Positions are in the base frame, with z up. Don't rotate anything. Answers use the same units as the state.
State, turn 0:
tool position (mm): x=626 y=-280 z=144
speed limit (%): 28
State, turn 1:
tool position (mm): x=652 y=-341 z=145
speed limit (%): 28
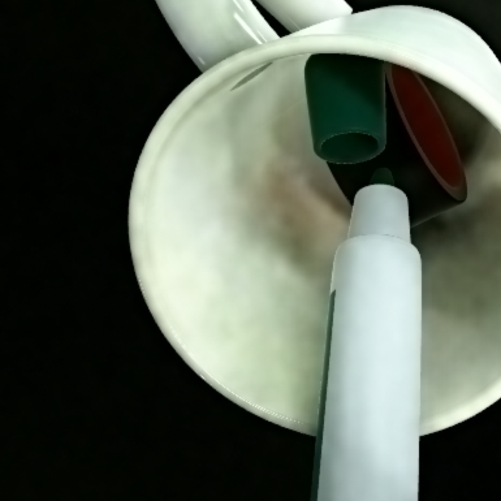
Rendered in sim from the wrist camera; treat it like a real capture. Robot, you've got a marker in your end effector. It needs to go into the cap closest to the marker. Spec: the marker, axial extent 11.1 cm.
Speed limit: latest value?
28%
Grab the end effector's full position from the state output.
x=652 y=-341 z=145
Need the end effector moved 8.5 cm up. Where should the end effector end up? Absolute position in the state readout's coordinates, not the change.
x=652 y=-341 z=230
